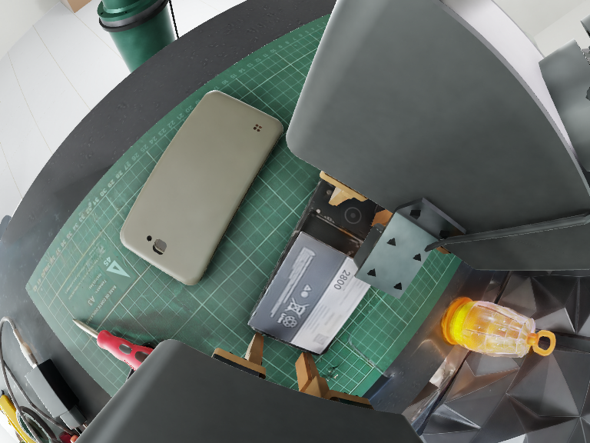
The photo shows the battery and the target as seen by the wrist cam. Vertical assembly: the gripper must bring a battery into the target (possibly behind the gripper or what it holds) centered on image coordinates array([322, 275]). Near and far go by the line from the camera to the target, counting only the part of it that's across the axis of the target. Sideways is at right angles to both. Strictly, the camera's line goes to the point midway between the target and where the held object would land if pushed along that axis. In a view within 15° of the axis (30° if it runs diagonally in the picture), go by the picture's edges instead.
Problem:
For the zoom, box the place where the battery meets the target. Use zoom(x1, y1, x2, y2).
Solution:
zoom(110, 150, 390, 430)
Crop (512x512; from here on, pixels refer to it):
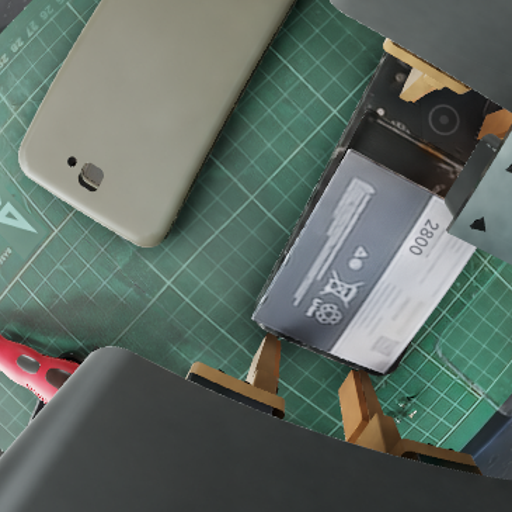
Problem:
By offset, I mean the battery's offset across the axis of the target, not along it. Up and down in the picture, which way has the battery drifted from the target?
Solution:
Down
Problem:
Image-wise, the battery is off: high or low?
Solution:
Low
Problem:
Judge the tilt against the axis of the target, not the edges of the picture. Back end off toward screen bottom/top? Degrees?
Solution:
Toward screen bottom, 20°
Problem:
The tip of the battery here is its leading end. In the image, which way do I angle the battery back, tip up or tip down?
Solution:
Tip down
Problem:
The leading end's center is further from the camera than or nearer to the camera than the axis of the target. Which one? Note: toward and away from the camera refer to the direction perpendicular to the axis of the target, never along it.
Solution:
nearer
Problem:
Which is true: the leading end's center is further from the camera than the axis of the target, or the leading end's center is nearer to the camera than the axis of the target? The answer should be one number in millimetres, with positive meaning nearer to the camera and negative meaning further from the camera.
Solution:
5
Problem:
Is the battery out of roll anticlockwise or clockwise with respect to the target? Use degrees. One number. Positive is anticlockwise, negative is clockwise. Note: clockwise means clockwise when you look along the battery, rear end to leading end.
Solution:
0
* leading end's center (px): [368, 273]
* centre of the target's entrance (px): [389, 228]
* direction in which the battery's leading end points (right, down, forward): [0.00, -0.18, 0.98]
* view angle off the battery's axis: 28°
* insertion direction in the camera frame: [-0.19, 0.11, 0.98]
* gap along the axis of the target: 18 mm
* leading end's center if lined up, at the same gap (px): [403, 233]
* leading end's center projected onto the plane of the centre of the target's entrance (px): [357, 264]
